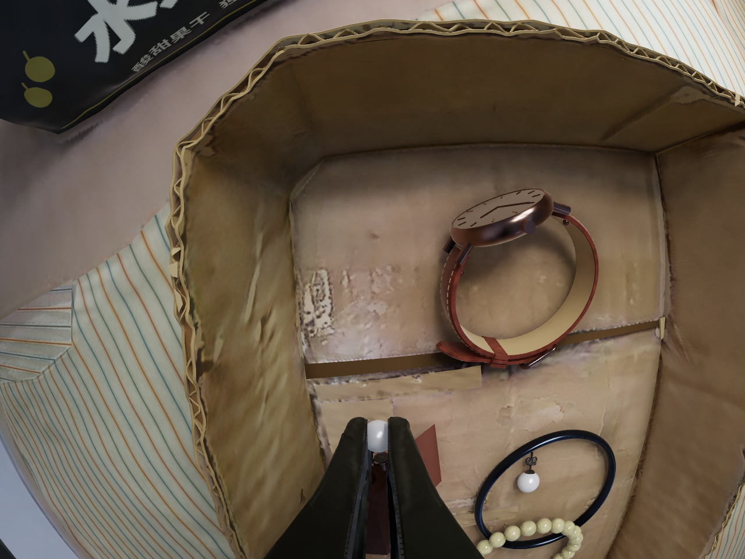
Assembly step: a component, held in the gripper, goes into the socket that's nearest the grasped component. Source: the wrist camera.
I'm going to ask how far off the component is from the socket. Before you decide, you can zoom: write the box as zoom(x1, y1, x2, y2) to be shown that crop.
zoom(350, 420, 470, 540)
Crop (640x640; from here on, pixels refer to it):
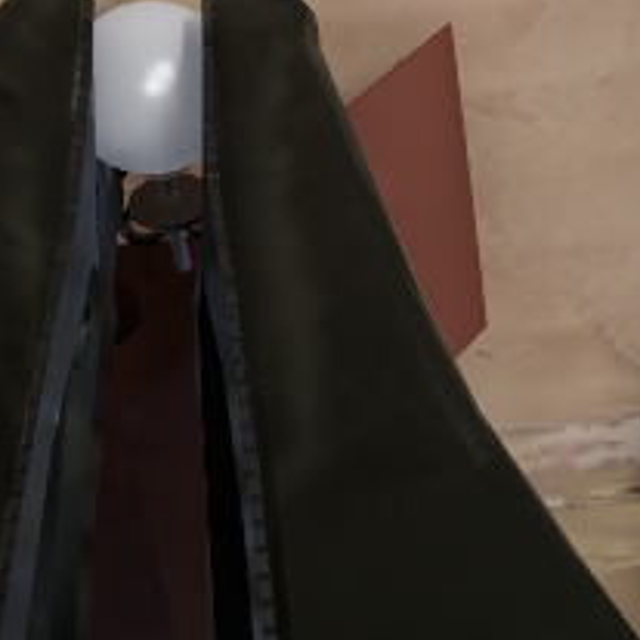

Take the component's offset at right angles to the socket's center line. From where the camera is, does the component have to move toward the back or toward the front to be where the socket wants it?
back

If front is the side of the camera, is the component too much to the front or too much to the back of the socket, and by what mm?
Too much to the front, 2.3 mm.

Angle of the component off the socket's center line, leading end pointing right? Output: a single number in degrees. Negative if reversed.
-1

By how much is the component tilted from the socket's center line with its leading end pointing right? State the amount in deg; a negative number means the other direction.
-1

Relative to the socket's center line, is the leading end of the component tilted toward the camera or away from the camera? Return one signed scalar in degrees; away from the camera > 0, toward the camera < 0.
6

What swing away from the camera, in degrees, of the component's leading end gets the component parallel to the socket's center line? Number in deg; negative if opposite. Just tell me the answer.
-6

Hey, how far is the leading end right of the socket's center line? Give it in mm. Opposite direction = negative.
6.6

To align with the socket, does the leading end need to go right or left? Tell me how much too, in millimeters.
Left, 6.6 mm

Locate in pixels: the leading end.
[183, 269]

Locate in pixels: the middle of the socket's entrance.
[75, 317]

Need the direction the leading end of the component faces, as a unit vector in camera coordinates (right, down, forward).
[0.15, 0.97, 0.19]

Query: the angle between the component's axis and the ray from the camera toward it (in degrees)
48°

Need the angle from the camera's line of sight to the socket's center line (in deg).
53°

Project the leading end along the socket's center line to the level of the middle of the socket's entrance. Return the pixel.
[193, 316]

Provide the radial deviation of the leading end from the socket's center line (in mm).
7.0 mm
